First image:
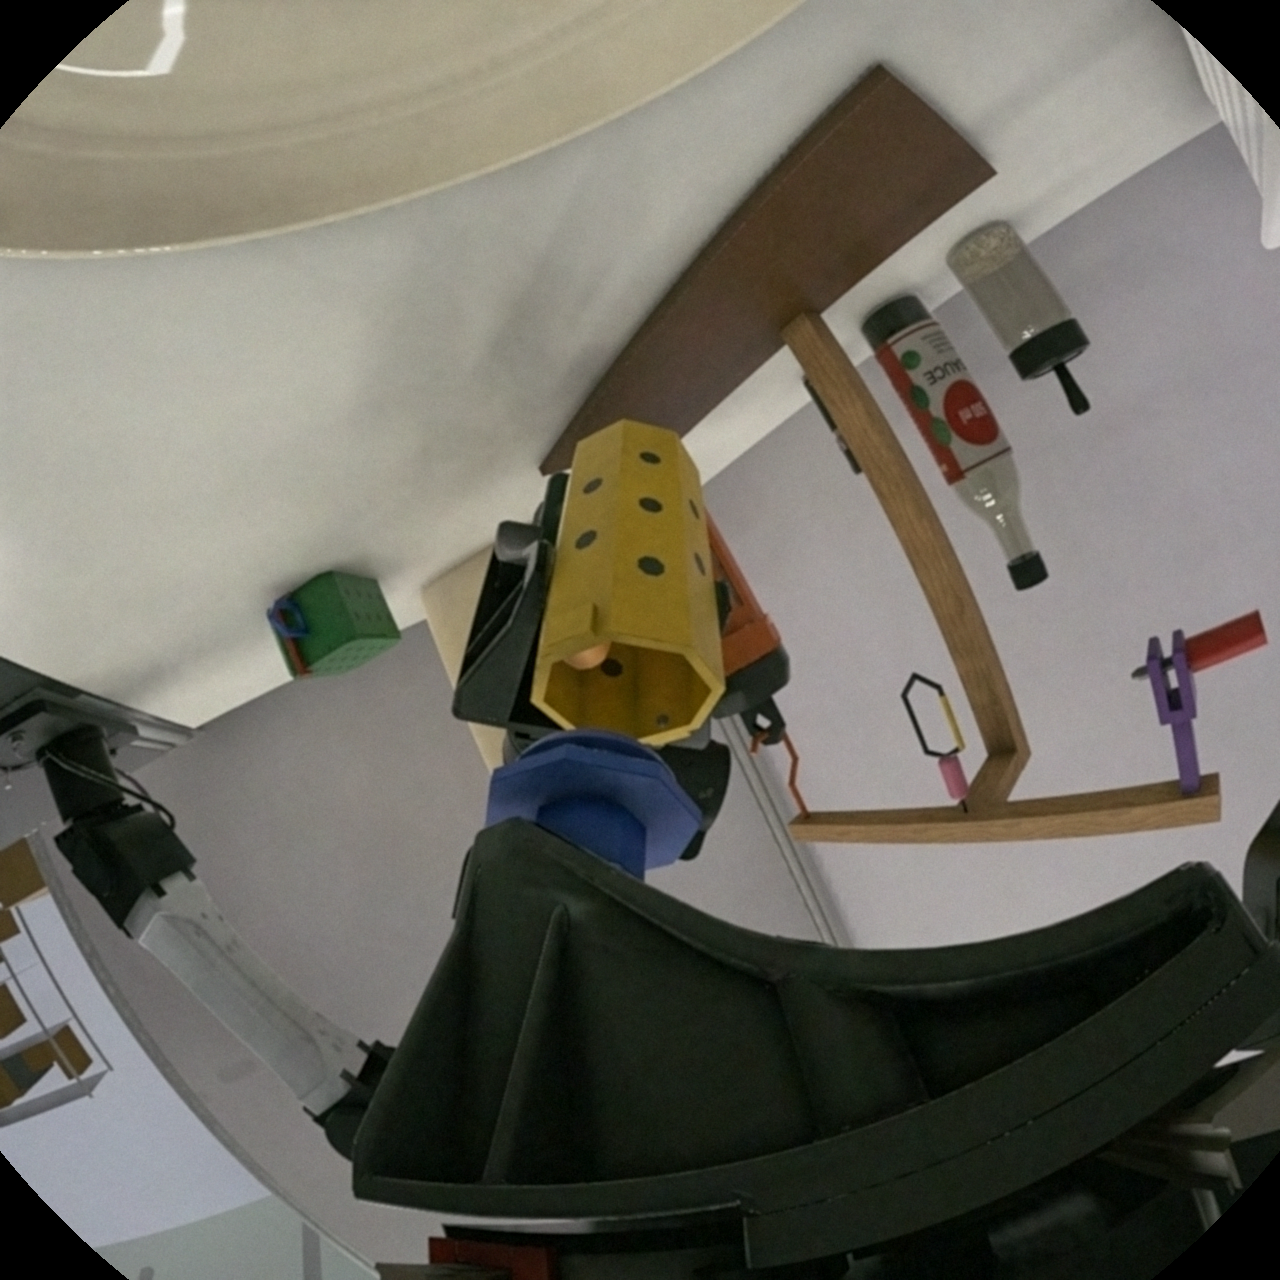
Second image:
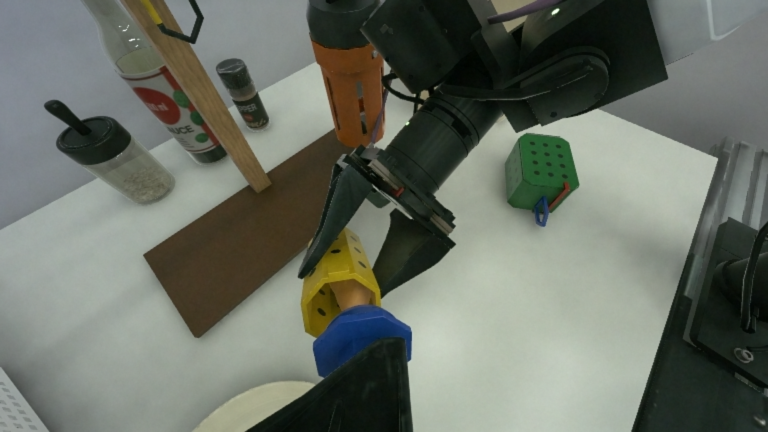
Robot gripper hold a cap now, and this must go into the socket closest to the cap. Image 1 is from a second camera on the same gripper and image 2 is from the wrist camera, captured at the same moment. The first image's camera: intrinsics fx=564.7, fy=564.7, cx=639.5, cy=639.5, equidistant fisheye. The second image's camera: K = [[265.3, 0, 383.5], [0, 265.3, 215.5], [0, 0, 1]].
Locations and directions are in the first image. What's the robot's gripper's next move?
Tilt the cap's rear end 3° right and 11° away from the camera, pivoting on its leading end. Shift the cap 6.7 mm right and 5.4 mm towards the camera. Then push it straight in.
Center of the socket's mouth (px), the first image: (626, 696)
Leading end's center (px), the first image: (595, 776)
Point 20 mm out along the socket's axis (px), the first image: (624, 767)
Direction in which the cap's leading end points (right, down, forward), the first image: [0.04, -0.63, 0.78]
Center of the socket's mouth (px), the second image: (342, 311)
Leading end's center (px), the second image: (362, 329)
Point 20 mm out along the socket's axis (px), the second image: (345, 333)
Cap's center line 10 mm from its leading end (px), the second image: (363, 345)
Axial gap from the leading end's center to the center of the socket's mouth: 20.0 mm
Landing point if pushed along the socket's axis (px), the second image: (357, 307)
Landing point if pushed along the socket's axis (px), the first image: (599, 706)
